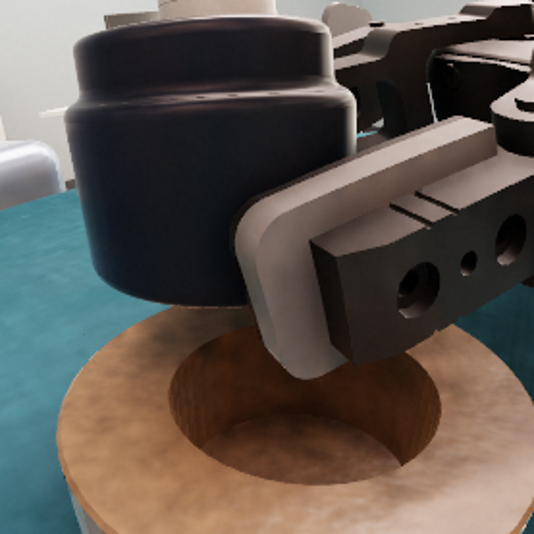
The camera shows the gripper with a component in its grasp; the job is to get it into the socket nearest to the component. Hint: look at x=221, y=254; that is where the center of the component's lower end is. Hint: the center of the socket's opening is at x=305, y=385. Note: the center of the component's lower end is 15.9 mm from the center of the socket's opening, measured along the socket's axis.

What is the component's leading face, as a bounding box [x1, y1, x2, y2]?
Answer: [94, 217, 350, 313]
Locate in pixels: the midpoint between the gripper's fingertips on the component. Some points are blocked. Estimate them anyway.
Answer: x=220, y=228
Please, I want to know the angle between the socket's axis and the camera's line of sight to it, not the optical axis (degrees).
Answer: 56
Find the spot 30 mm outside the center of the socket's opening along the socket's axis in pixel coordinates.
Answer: x=307, y=180
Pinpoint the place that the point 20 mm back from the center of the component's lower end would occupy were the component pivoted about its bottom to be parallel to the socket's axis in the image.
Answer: x=208, y=126
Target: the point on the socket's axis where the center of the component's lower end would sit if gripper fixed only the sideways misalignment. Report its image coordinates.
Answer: x=309, y=285
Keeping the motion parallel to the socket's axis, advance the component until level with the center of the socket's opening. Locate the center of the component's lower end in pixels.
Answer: x=227, y=343
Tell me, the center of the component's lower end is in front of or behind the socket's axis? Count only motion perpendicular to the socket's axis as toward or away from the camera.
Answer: behind
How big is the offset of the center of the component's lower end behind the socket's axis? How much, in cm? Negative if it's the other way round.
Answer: 1.24
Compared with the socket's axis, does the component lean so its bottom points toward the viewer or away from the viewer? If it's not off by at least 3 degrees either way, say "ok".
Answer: ok
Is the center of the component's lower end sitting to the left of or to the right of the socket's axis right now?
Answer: left
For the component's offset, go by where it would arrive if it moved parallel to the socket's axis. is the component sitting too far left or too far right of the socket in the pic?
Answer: too far left
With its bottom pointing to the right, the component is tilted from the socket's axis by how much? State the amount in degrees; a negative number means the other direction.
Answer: -1
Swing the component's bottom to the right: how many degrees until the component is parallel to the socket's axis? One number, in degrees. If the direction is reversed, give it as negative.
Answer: 1
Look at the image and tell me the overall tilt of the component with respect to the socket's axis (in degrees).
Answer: 2
